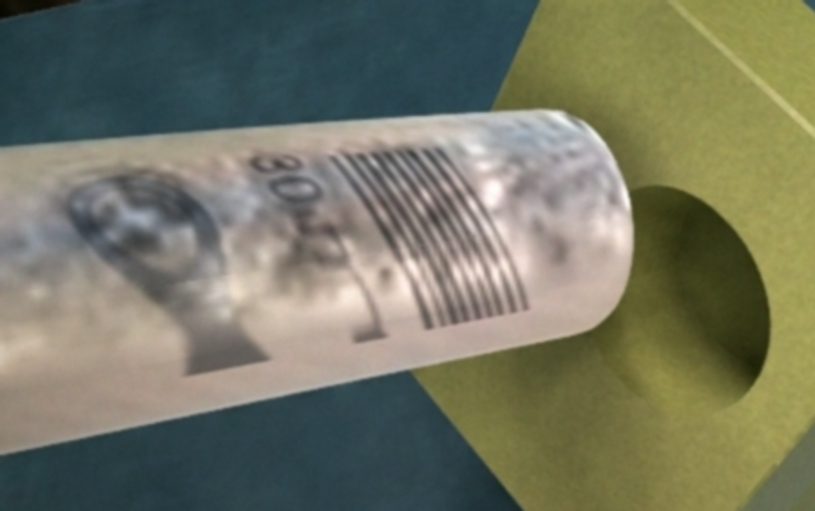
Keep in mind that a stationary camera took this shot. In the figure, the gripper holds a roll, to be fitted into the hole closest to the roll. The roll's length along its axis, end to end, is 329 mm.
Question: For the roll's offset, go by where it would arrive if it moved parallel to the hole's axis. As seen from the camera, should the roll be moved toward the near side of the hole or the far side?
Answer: near
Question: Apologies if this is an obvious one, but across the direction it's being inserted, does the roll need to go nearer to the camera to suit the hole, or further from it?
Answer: nearer
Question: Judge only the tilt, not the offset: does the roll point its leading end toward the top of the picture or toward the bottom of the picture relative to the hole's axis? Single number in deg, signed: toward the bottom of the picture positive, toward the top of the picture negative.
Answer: 6
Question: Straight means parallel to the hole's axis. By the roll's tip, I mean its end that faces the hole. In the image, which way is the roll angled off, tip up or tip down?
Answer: Tip down
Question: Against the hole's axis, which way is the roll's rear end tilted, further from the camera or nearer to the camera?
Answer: Further
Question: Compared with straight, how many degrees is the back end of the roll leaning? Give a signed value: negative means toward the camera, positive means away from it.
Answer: +11°
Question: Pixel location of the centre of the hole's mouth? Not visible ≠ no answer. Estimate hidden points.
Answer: (669, 304)
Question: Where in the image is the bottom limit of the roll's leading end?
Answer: (593, 328)
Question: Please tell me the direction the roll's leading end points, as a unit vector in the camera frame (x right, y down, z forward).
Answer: [0.81, -0.17, 0.55]
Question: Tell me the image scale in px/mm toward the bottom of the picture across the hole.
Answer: 6.3
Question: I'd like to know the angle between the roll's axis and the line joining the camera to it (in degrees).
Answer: 56°
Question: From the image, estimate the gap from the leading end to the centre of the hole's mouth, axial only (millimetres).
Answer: 6 mm
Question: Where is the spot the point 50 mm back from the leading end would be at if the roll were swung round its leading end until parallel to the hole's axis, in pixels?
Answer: (311, 288)
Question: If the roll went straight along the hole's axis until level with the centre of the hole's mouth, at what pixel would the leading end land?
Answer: (597, 214)
